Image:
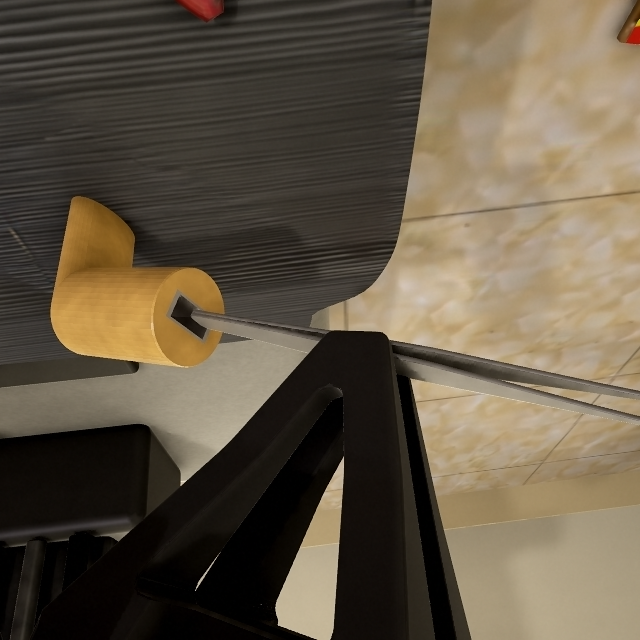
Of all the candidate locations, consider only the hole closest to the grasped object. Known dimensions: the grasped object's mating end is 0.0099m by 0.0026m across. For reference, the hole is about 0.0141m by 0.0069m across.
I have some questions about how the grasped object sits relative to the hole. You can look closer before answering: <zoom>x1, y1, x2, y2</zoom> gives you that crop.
<zoom>130, 220, 310, 400</zoom>
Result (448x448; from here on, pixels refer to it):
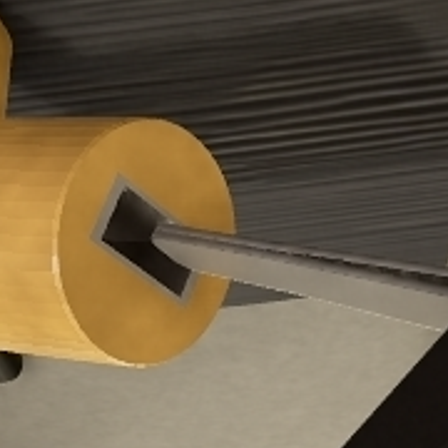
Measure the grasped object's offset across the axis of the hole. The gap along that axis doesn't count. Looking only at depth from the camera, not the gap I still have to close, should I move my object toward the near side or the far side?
Toward the near side.
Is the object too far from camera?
Yes
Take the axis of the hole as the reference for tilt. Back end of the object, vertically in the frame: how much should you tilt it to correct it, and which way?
6°, up
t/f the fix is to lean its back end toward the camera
false
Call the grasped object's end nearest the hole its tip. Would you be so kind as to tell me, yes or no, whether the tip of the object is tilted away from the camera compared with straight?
Yes
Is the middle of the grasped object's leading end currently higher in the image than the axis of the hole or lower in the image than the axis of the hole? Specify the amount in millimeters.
0 mm
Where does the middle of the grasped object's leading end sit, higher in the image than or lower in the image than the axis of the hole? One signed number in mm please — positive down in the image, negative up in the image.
0
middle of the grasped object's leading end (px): [167, 244]
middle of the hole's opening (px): [153, 242]
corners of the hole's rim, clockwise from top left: [124, 184], [201, 245], [180, 297], [100, 239]
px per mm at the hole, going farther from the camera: 6.4
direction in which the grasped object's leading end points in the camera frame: [-0.82, -0.14, 0.56]
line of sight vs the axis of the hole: 45 deg
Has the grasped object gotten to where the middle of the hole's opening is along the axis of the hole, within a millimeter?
yes
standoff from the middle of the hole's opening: 1 mm
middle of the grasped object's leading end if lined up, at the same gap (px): [157, 242]
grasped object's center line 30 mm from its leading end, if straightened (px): [383, 257]
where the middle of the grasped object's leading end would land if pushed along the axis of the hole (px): [163, 244]
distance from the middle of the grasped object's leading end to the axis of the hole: 2 mm
